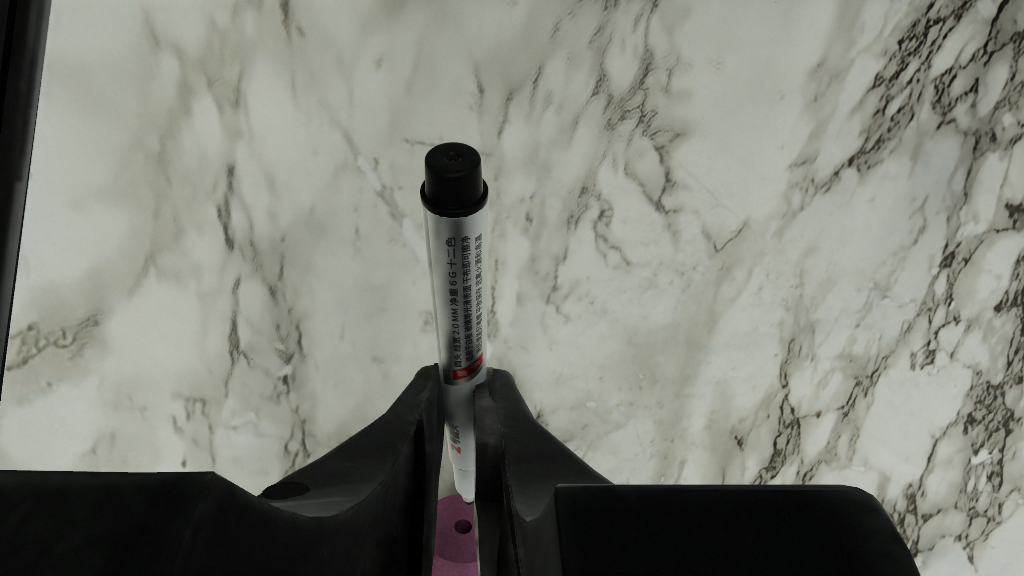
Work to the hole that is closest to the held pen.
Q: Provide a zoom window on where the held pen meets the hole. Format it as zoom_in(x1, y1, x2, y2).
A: zoom_in(370, 376, 570, 576)
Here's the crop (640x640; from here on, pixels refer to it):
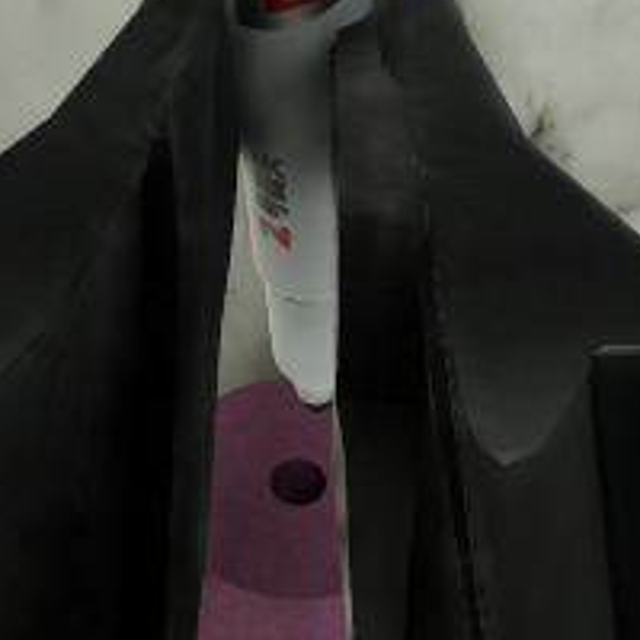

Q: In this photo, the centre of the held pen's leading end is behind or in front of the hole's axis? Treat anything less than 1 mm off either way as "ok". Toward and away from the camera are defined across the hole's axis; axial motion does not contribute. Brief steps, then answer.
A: Leading end at [318, 410], hole at [297, 482]
Gap along the axis ≈ 18.4 mm
Pushed straight in, it lands at [303, 533]
Its miss has a component of 50.1 px toward the viewer
Scale that way ≈ 7.77 px/mm
Offset = 50.1 / 7.77 = 6.4 mm
Final answer: In front

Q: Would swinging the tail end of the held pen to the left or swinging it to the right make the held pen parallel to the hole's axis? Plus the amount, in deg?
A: Right, 4°

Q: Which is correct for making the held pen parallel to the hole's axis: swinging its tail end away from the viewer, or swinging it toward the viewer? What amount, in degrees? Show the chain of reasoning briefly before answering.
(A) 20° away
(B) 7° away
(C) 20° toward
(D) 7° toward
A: If it were straight, the held pen would be seen about 42° from end-on
It's seen about 22° from end-on
Its tail end leans 42 - 22 = 20° toward the viewer, so its leading end points away from the viewer
Final answer: A

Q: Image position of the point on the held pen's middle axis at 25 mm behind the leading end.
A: [313, 304]

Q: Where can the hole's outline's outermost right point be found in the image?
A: [326, 485]

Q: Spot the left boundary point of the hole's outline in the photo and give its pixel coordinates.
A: [269, 479]

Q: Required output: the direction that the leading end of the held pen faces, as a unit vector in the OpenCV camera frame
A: [-0.03, 0.66, 0.75]
